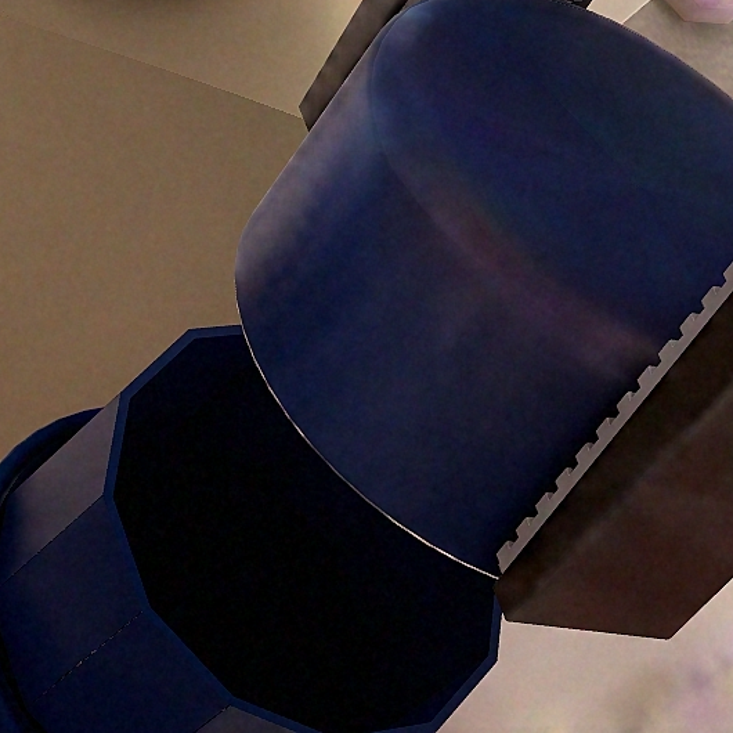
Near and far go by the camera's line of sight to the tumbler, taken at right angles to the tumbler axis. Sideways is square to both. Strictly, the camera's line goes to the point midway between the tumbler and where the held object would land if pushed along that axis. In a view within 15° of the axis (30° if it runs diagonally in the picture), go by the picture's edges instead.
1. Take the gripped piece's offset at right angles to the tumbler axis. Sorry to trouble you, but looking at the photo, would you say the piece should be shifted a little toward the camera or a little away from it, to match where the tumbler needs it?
away

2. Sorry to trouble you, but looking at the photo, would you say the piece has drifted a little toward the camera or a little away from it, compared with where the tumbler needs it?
toward

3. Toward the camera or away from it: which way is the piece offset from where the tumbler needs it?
Toward

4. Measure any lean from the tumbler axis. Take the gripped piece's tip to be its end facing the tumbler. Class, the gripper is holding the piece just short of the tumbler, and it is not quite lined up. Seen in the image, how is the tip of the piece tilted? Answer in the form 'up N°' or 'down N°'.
down 11°

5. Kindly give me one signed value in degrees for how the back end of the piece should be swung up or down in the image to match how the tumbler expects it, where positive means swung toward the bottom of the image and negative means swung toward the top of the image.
+11°

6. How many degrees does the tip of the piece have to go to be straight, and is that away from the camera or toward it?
11°, away from the camera

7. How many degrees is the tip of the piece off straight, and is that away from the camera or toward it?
11°, toward the camera

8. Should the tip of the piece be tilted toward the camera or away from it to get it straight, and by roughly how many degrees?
Away from the camera, 11°
